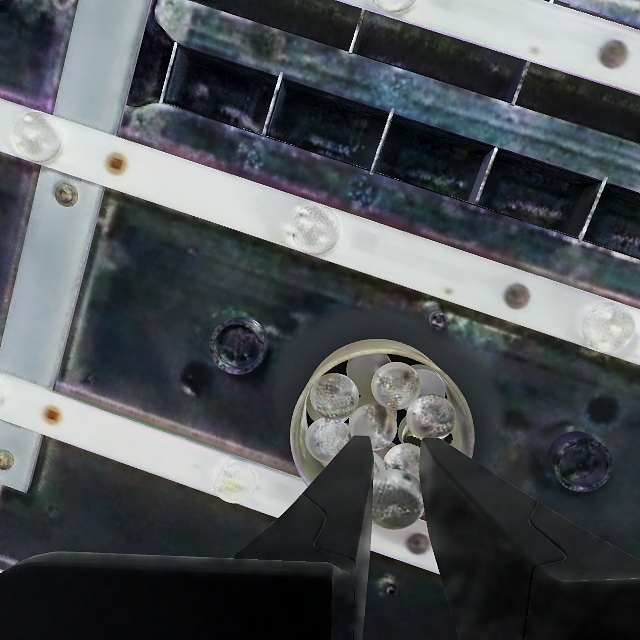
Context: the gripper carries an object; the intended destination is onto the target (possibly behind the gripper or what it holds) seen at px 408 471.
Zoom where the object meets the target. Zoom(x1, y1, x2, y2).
zoom(240, 350, 480, 590)
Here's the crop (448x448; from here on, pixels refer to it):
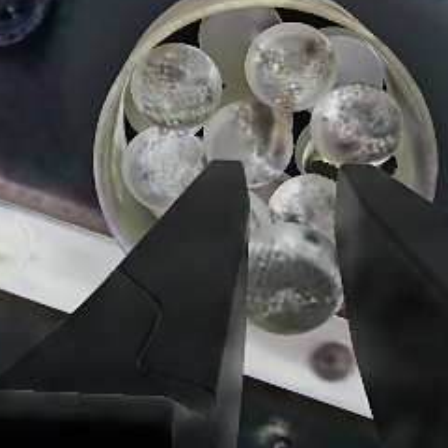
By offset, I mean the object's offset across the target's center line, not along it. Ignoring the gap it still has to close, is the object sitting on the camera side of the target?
Yes
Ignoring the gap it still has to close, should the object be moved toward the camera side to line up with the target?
No
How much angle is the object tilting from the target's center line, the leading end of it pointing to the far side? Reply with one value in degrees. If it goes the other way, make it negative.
-5
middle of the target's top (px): (313, 226)
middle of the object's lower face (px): (285, 274)
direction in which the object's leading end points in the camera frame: [0.07, -0.22, 0.97]
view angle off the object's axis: 34 degrees
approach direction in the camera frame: [0.07, -0.14, 0.99]
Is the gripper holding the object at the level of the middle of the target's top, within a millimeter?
no
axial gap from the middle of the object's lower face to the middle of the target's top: 34.6 mm
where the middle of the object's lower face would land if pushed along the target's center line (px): (267, 169)
